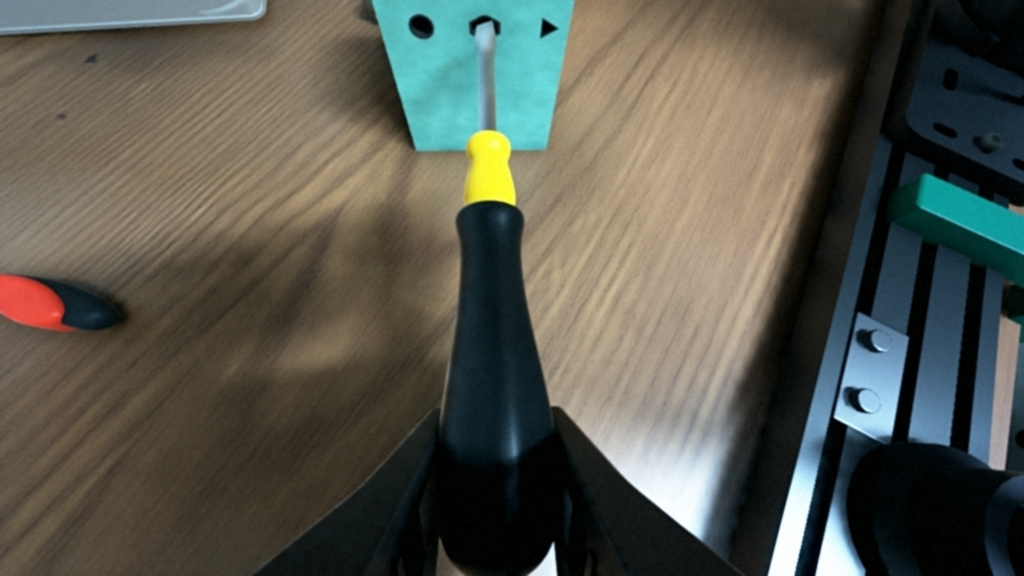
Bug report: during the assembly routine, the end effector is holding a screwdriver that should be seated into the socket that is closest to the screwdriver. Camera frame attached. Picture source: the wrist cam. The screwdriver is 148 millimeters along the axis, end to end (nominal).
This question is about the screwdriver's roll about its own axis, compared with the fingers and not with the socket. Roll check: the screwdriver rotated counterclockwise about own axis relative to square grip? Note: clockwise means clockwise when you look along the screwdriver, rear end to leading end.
yes
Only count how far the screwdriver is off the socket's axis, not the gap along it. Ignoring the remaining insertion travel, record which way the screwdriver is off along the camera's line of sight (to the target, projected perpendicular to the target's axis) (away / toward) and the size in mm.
Toward, 7.1 mm
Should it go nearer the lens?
No
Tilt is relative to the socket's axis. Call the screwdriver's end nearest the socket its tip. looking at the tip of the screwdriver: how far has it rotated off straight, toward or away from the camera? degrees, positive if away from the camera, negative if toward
-2°
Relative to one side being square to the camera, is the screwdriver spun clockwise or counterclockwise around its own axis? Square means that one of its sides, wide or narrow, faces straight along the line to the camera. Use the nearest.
counterclockwise
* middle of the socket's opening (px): (484, 27)
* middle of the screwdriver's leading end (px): (485, 24)
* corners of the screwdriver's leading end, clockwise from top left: (476, 25), (492, 19), (493, 23), (477, 28)
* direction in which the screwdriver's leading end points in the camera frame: [-0.04, -0.95, 0.30]
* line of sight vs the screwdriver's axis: 37 degrees
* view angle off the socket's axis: 35 degrees
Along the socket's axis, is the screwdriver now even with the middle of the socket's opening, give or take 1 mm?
no
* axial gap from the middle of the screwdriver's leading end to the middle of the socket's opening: 8.4 mm
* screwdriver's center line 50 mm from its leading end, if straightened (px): (488, 153)
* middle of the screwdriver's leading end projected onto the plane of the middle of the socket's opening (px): (484, 6)
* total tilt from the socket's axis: 2 degrees
